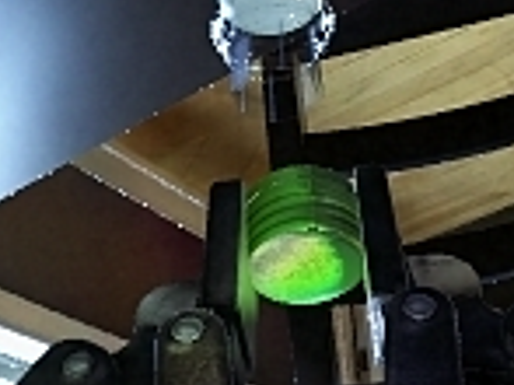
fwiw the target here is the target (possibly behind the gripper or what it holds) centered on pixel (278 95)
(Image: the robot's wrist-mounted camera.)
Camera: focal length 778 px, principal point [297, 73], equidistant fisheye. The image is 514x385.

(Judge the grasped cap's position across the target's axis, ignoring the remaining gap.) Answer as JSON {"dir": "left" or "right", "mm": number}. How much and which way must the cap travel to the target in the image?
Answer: {"dir": "left", "mm": 2.9}
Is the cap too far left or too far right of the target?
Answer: right
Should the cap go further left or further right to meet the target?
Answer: left
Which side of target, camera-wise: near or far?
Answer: Far.
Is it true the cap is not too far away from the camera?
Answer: No
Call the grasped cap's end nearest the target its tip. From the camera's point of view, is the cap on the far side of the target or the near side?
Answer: The far side
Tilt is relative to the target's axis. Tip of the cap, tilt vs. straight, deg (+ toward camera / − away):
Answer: -11°
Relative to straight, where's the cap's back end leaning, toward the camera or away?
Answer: It's leaning toward the camera.
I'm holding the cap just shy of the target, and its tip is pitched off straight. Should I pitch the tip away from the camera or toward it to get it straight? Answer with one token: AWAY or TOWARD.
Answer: TOWARD
